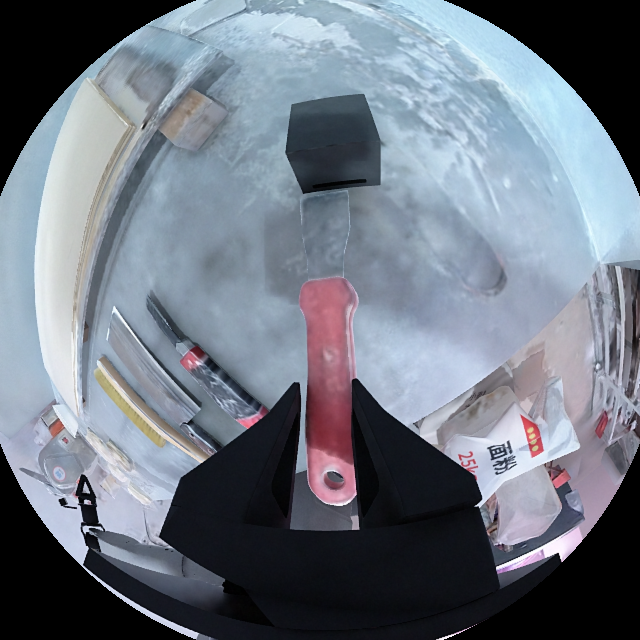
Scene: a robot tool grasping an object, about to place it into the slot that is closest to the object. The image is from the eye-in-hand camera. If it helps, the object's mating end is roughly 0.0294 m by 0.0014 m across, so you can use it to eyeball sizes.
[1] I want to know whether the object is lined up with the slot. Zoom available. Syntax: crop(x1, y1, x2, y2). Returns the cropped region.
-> crop(200, 160, 430, 390)
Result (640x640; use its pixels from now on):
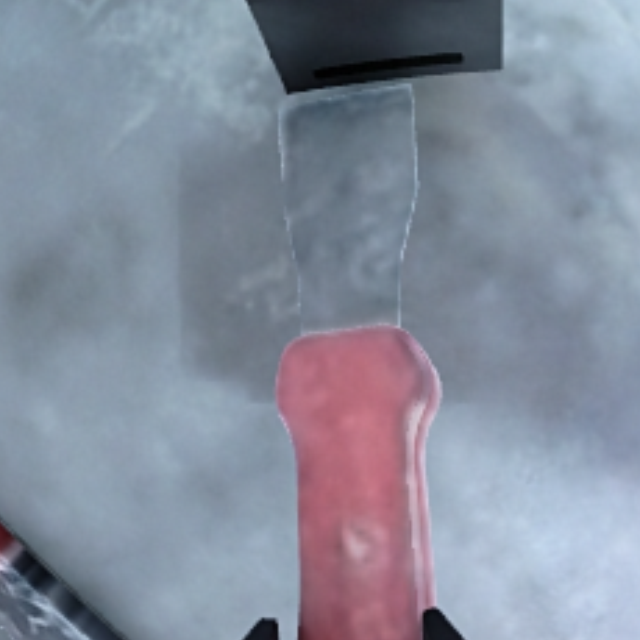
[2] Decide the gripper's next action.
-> Tilt the object's back end 2.5 degrees closer to the camera, pivoting on its leading end. Twist it 6.5 degrees clockwise, as seen from its back end. Move the object 9.6 mm right and 5.8 mm closer to the camera. Then guide it straight in.
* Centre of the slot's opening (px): [387, 64]
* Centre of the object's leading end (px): [343, 95]
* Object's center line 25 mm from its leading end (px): [348, 193]
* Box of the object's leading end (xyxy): [278, 80, 410, 111]
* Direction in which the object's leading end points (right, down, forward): [-0.03, -0.99, 0.15]
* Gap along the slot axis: 3.1 mm
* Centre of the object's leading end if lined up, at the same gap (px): [388, 75]
